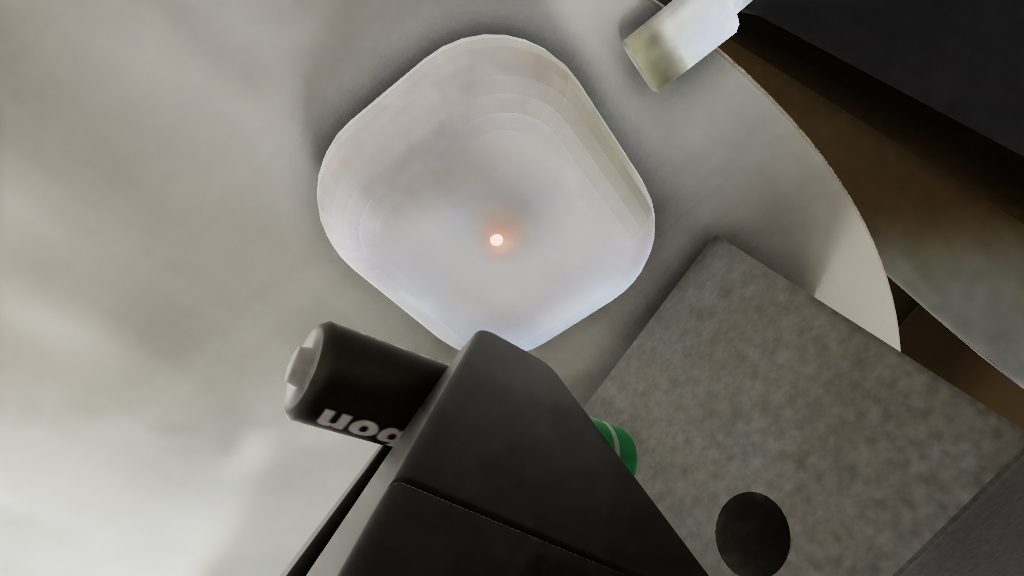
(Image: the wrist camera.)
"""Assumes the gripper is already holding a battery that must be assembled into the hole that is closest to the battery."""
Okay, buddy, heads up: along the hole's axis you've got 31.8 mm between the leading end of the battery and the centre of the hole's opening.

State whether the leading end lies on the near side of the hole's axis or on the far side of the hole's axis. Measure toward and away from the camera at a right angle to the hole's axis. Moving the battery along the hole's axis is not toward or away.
Far side
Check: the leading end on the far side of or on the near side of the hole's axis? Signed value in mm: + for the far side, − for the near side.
0.9
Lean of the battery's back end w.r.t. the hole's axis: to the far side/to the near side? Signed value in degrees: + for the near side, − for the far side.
0
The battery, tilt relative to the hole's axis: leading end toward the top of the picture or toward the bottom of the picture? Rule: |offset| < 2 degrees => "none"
none
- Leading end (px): (611, 465)
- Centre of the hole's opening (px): (750, 534)
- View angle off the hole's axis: 33 degrees
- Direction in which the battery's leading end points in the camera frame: [0.79, 0.37, 0.49]
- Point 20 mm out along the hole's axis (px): (668, 509)
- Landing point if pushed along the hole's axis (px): (750, 511)
